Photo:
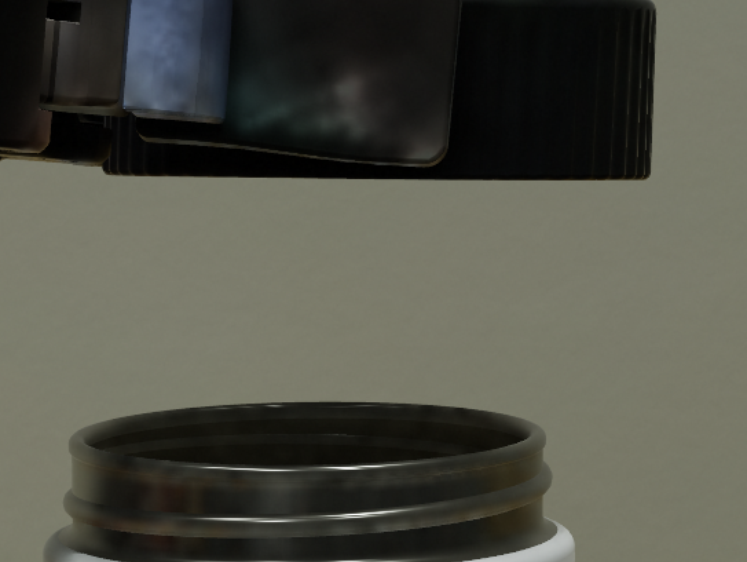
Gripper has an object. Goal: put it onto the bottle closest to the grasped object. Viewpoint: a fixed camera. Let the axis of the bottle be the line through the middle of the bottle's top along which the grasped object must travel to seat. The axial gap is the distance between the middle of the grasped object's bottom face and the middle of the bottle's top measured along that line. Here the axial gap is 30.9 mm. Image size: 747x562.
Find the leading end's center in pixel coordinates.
[376, 178]
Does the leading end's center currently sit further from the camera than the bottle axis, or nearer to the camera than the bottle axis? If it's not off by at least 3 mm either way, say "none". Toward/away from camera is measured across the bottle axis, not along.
further
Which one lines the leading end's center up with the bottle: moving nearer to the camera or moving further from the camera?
nearer
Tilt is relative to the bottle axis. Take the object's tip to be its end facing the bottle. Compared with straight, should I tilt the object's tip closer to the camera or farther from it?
Farther from the camera.
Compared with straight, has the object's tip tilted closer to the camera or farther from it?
Closer to the camera.
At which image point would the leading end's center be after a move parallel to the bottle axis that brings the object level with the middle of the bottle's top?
[378, 425]
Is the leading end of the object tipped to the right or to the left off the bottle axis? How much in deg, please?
1 deg left
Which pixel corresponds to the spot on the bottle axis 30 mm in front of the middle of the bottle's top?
[304, 190]
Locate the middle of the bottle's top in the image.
[307, 432]
